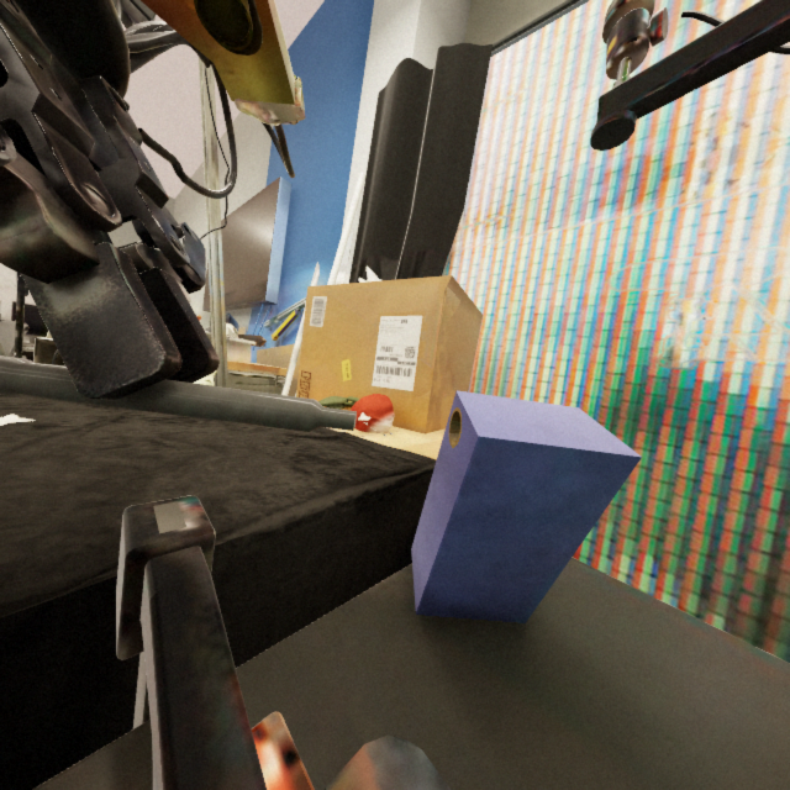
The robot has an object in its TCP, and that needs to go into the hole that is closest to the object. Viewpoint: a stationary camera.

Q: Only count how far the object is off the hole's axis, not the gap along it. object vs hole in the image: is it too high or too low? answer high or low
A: low

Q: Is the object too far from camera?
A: No

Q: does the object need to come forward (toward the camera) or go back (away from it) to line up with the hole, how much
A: back, 7.9 mm

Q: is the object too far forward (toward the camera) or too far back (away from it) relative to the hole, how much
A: too far forward, 7.9 mm
